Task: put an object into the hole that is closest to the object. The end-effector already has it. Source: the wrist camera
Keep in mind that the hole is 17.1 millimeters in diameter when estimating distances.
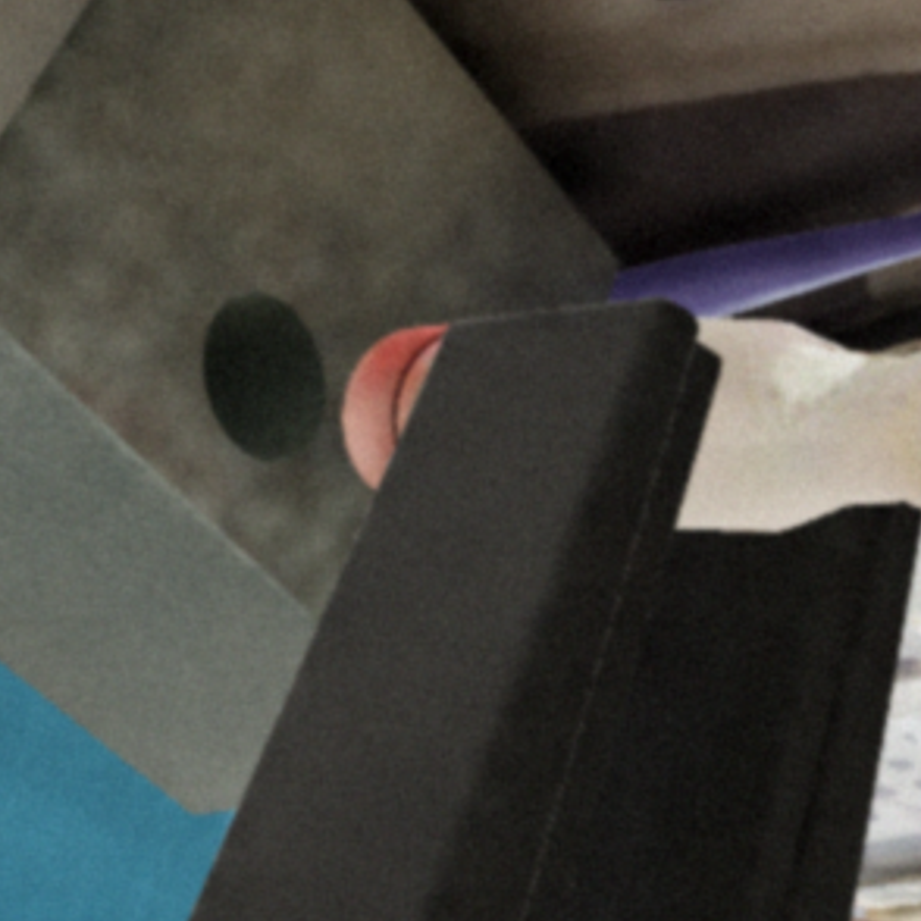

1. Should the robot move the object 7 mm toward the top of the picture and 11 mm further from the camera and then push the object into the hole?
No. Tilt the object's rear end 8.3 deg toward the top of the picture and 20.3 deg further from the camera, pivoting on its leading end. Then make that move, and push it straight in.
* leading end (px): (407, 414)
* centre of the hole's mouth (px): (266, 376)
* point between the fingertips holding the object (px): (685, 404)
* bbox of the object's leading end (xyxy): [333, 328, 478, 501]
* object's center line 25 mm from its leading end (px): (586, 419)
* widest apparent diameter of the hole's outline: 175 px
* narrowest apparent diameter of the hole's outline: 119 px
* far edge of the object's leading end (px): (477, 398)
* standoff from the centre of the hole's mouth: 25 mm
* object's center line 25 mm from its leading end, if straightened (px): (648, 350)
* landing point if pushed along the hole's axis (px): (205, 468)
